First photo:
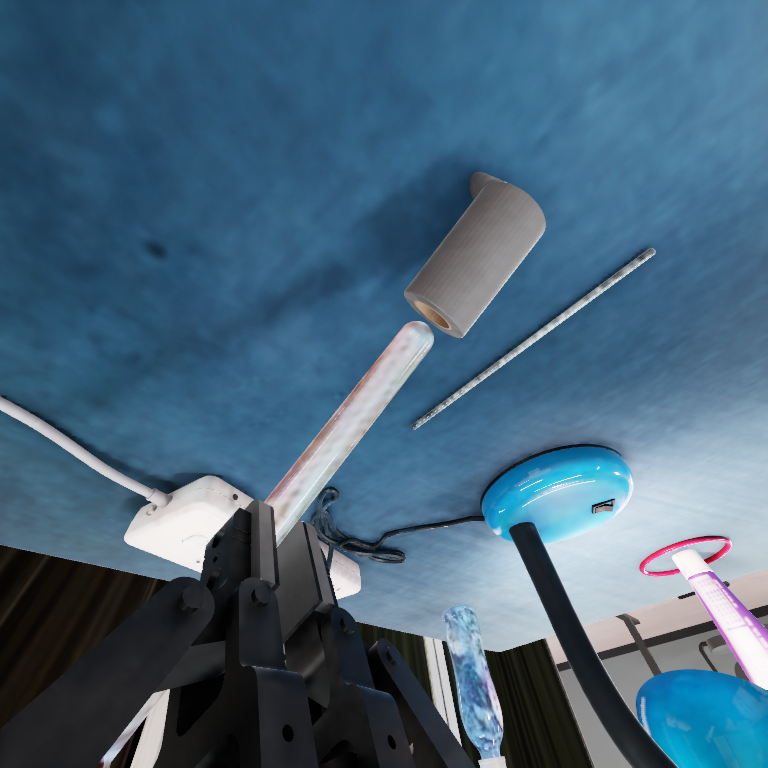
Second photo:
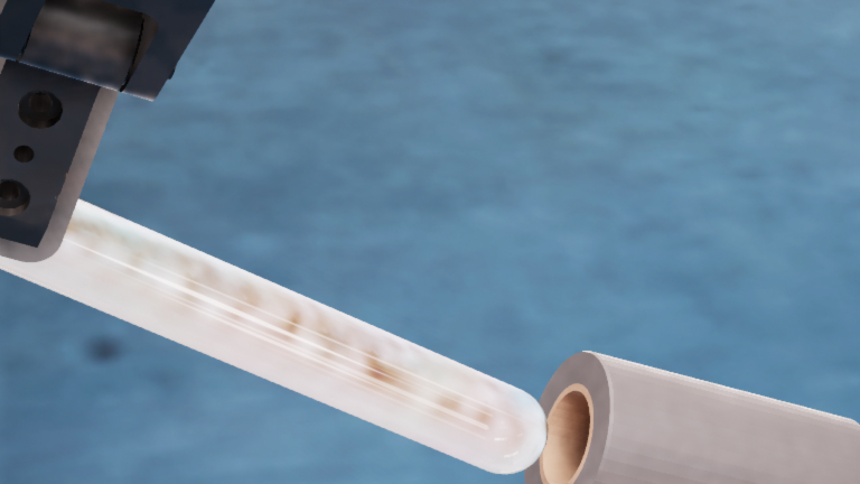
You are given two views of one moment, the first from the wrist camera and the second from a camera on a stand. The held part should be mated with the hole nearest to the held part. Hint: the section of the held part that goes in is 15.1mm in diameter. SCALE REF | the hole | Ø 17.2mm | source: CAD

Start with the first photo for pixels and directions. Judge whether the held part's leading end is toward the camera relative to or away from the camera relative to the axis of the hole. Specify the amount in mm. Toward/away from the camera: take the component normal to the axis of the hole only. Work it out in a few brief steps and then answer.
The first photo: leading end at [426, 325], hole at [432, 315]
The second photo: leading end at [540, 445], hole at [566, 438]
Let g be the gap along the axis, d the offset away from the first photo's camera, and s the offset to the right in the first photo
s ≈ 0.5 mm
In the first photo it looks 4.9 mm out along the axis: 0.98 g + 0.22 d = 4.9
In the second photo it looks 2.2 mm across the axis (down is positive): 1.0 d + 0.09 s = 2.2
Solving: g = 4.5 mm, d = 2.2 mm
Final answer: away, 2.2 mm

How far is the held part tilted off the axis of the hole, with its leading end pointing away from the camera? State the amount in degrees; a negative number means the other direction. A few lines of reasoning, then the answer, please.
If it were straight, the held part would be seen about 79° from end-on
It's seen about 71° from end-on
Its tail end leans 79 - 71 = 8° toward the camera, so its leading end points away from the camera
Final answer: 8

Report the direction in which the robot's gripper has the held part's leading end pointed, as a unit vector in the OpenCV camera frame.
[0.61, -0.78, 0.12]

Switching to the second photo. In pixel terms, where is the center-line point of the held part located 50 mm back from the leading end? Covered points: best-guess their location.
[289, 339]

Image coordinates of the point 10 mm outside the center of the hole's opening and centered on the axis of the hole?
[515, 426]

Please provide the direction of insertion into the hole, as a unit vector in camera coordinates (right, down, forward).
[0.90, 0.24, 0.36]

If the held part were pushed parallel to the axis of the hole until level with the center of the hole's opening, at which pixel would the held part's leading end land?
[563, 451]

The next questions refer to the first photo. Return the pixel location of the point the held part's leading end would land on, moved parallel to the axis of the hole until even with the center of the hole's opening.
[432, 317]

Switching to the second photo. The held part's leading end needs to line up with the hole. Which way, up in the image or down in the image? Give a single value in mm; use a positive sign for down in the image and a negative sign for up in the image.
-2.2

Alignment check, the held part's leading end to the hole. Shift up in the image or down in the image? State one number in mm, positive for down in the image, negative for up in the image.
-2.2

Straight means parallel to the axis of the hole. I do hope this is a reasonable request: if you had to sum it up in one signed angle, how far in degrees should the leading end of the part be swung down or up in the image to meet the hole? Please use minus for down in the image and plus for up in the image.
+8°

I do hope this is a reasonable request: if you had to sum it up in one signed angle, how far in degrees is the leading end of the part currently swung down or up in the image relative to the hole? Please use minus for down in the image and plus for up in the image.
-8°
